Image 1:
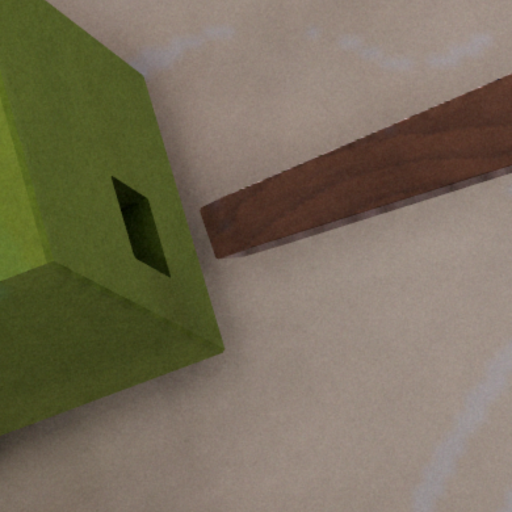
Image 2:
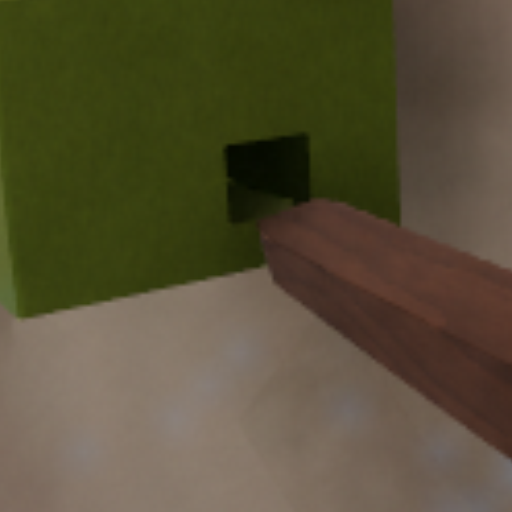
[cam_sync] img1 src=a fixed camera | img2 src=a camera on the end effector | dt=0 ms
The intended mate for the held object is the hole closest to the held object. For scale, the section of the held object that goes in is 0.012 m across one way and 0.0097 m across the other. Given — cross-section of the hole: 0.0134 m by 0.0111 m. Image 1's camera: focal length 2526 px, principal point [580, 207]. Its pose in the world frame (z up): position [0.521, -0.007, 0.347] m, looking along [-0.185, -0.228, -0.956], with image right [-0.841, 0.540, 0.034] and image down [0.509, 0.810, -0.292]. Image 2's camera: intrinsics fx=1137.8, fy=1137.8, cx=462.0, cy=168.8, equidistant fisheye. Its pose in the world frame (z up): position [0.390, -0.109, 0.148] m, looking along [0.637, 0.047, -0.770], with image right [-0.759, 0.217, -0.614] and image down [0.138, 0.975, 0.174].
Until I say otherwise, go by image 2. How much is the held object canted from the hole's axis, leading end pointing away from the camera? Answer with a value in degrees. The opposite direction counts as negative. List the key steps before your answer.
Leading end at [290, 232]
30 mm back along its center line: [406, 299]
If it were straight, that would be at [429, 284]
The difference has a component of 15.6 px closer to the camera
At about 6.97 px/mm, that's 15.6 / 6.97 = 2.2 mm
Its tail end leans asin(2.2 / 30) = 4° that way, so its leading end points farther from the camera
=> 4

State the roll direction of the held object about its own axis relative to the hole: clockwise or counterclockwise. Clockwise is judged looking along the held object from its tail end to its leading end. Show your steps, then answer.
Across its leading end, its midline runs from [258, 245] to [321, 220]
Matched to the hole, that would run from [257, 238] to [322, 226]
So it's rolled about 12° counterclockwise
=> counterclockwise

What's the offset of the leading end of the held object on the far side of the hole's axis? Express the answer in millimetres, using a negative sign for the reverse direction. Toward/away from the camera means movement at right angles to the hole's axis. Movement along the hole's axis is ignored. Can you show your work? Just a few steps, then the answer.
Image 2: leading end at [290, 232], hole at [269, 178]
Image 1: leading end at [220, 233], hole at [141, 227]
Let g be the gap along the axis, d the offset away from image 2's camera, and s the offset downward in image 2
s ≈ 6.0 mm
In image 2 it looks 4.8 mm out along the axis: 0.52 g + 0.86 d - 0.03 s = 4.8
In image 1 it looks 8.6 mm out along the axis: 0.97 g + 0.18 d - 0.18 s = 8.6
Solving: g = 10.0 mm, d = -0.3 mm
=> -0.3
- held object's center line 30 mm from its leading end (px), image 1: [442, 150]
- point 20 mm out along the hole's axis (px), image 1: [289, 171]
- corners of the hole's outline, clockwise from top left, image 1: [110, 174], [147, 198], [171, 278], [134, 257]
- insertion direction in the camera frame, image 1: [-0.93, 0.35, 0.10]
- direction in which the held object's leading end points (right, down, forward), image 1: [-0.92, 0.33, 0.20]
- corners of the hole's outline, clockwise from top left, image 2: [224, 145], [308, 132], [311, 209], [229, 225]
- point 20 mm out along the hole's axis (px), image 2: [348, 202]
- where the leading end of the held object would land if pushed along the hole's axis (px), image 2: [253, 218]
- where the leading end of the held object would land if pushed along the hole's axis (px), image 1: [144, 261]

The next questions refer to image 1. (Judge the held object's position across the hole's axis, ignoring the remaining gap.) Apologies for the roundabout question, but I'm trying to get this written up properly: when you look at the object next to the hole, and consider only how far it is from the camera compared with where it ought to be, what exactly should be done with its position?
Move it farther from the camera

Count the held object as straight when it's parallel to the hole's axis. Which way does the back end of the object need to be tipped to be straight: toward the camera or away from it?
The back end needs to be tipped away from the camera.
